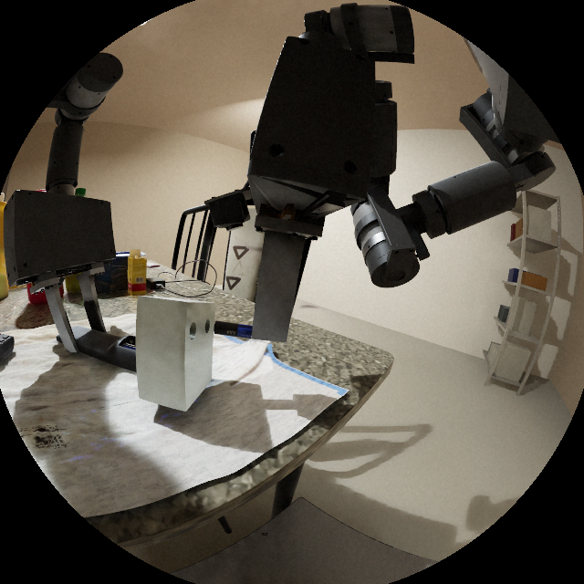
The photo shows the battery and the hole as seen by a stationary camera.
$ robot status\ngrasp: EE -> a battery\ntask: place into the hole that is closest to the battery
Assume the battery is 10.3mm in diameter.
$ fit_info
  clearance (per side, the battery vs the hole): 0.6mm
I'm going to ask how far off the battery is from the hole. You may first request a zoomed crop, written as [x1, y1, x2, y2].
[170, 270, 270, 370]
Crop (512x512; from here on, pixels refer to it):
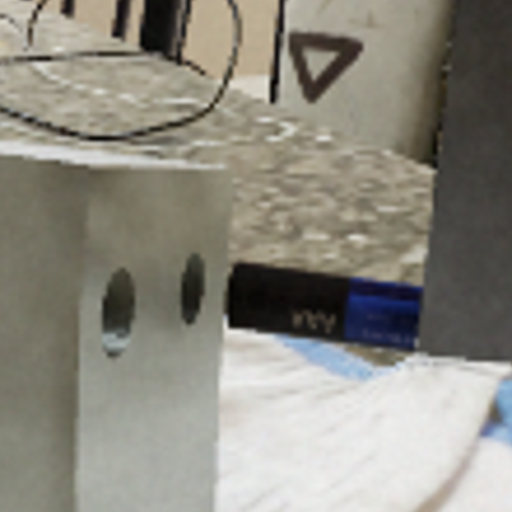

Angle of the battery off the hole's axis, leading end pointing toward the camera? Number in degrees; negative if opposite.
7

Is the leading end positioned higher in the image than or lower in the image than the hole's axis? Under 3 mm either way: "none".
none

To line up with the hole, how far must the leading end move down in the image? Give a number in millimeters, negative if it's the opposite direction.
0

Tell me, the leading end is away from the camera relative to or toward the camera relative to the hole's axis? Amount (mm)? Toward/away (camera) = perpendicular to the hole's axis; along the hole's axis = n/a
Hard to tell from this view: probably between 11 mm toward and 1 mm toward. I'd look again from closer, or from another side.

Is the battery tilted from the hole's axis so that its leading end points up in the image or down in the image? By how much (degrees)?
Up, 1°

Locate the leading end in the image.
(229, 293)

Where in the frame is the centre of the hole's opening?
(192, 289)

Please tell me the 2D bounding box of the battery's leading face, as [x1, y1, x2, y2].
[222, 259, 235, 327]

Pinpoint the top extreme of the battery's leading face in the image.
(233, 258)

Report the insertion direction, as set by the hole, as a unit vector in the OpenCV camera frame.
[-0.99, -0.10, -0.07]

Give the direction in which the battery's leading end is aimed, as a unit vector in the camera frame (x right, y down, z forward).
[-0.97, -0.14, -0.18]

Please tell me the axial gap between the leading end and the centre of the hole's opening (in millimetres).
7 mm

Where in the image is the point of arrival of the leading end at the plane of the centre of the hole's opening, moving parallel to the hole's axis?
(185, 287)

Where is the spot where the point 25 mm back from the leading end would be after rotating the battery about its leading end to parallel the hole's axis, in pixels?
(393, 313)
